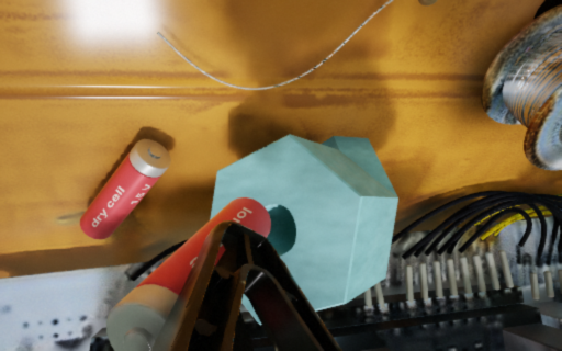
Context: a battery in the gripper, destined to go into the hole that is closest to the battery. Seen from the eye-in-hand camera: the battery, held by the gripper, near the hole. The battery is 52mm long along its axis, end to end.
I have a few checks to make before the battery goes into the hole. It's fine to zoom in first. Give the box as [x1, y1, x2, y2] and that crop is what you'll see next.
[90, 51, 390, 351]
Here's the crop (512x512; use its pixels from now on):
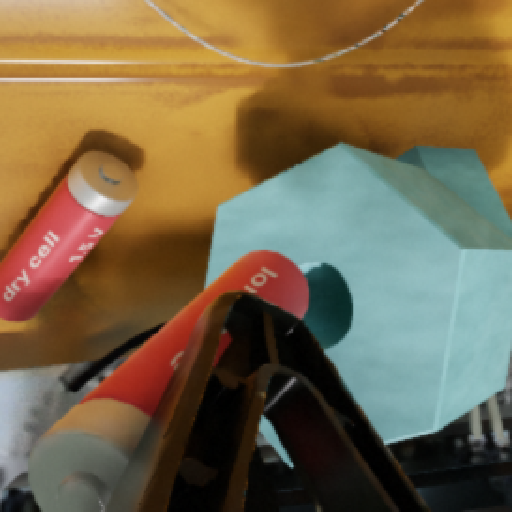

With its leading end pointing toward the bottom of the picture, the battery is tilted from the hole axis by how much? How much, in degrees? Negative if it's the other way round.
-22

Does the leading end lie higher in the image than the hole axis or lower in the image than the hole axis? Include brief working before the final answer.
Leading end at (270, 288), hole at (313, 306)
Gap along the axis ≈ 12.0 mm
Pushed straight in, it lands at (308, 285)
Its miss has a component of 20.9 px toward the top of the picture
Scale that way ≈ 5.51 px/mm
Offset = 20.9 / 5.51 = 3.8 mm
=> higher

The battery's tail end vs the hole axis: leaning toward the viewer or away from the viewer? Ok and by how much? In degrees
toward, 11°
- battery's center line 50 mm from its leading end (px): (90, 491)
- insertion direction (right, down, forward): [0.50, 0.06, 0.86]
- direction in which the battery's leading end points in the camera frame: [0.27, -0.29, 0.92]
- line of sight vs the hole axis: 31°
